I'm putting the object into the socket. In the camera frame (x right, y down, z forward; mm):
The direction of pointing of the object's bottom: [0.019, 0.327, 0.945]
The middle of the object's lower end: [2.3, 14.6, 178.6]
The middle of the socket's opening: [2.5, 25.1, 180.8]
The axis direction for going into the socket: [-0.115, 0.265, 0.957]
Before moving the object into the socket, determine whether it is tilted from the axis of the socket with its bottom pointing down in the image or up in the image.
Down
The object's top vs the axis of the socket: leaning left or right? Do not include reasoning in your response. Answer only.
Left
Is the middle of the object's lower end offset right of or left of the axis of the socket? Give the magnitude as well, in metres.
Left, 0.001 m
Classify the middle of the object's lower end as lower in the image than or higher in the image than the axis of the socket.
Higher
